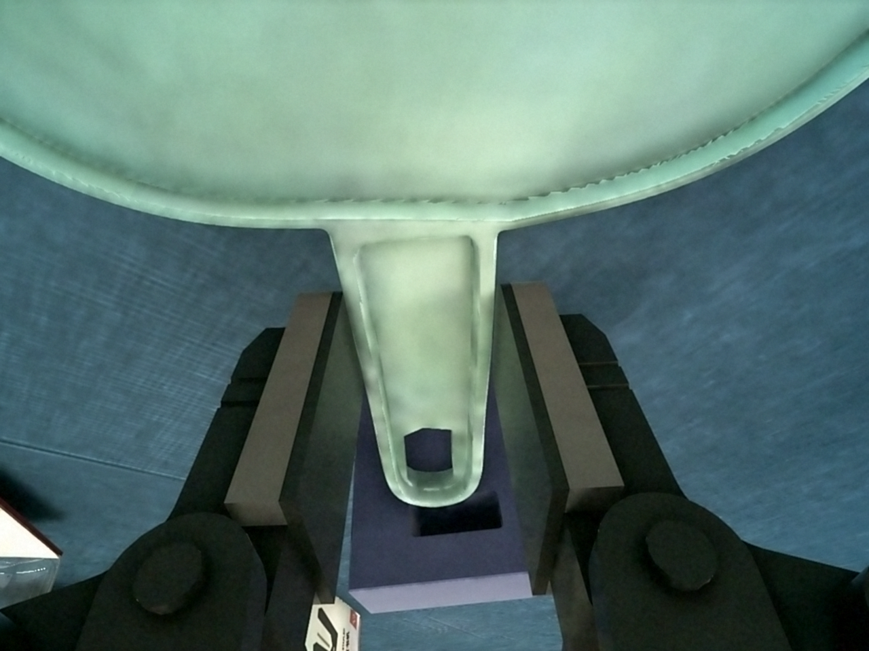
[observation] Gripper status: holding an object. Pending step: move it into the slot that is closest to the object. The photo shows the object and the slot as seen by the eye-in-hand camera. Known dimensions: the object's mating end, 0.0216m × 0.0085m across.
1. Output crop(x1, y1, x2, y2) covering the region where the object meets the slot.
crop(220, 250, 580, 610)
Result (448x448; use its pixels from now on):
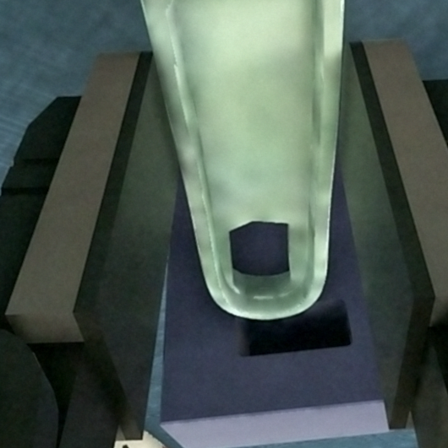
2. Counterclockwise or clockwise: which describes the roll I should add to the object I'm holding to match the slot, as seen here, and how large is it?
Counterclockwise, 1.5°.
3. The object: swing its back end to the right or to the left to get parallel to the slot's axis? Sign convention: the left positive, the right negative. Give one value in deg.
6.3
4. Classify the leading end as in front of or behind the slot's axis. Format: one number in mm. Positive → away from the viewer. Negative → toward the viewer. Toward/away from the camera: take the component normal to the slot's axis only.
5.7
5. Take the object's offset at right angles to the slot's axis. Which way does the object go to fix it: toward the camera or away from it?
Toward the camera, 5.7 mm.
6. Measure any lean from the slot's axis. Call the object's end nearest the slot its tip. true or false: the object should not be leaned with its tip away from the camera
false
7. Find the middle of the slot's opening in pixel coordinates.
(292, 327)
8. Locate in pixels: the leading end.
(267, 301)
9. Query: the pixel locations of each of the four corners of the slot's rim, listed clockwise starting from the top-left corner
(235, 310), (346, 298), (353, 345), (236, 358)
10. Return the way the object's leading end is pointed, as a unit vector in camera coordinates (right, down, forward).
[0.05, 0.72, 0.70]
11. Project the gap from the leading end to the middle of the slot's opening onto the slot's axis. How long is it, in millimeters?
2.1 mm
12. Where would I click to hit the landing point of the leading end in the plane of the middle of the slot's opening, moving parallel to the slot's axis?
(269, 305)
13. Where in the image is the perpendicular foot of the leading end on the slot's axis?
(291, 323)
